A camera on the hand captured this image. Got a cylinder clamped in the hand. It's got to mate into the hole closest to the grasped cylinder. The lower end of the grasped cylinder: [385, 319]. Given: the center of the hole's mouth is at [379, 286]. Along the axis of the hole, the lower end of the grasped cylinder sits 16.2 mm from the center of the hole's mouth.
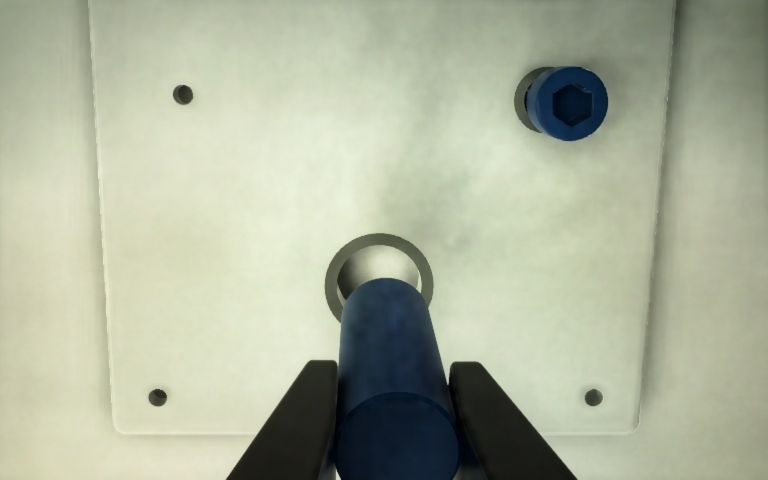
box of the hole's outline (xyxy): [336, 245, 421, 327]
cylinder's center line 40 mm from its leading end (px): [394, 420]
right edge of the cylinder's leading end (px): [429, 314]
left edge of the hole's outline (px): [336, 291]
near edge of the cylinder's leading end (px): [380, 277]
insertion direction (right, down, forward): [-0.04, -0.21, 0.98]
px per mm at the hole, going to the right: 5.0
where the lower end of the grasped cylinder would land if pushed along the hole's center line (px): [382, 294]
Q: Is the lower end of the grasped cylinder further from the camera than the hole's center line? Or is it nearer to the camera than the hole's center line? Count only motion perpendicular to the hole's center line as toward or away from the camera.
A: further
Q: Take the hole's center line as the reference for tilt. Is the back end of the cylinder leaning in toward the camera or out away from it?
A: away
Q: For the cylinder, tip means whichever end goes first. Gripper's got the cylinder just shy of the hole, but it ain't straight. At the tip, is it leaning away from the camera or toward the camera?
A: Toward
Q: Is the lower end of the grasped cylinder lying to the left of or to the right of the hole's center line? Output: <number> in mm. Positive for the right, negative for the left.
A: 0
